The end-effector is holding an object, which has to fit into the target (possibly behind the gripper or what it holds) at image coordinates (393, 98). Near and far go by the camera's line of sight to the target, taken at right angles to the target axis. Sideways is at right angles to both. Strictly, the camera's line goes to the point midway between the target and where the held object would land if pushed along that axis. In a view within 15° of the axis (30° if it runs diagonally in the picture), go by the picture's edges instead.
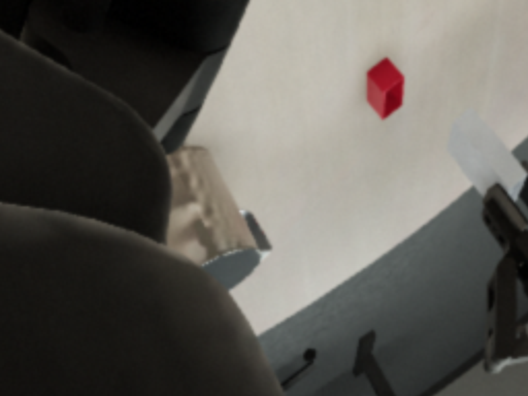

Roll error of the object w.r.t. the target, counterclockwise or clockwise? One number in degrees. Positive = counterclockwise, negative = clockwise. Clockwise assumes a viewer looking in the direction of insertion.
-3.3
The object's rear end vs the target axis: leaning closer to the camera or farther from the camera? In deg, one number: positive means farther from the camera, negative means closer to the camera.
0.0
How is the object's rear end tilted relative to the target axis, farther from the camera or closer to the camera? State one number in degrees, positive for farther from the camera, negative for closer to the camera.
0.0
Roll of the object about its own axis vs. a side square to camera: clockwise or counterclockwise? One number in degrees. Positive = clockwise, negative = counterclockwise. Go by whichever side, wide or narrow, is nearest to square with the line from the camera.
24.6
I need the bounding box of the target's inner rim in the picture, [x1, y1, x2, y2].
[383, 77, 403, 119]
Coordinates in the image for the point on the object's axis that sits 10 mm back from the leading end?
[467, 139]
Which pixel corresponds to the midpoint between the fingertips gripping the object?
[509, 189]
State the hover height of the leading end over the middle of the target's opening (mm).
53.0
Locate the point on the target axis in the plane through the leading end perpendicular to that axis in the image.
[437, 151]
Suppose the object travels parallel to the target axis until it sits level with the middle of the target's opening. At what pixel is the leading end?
[413, 77]
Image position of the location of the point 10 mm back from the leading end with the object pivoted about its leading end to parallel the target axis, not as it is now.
[467, 139]
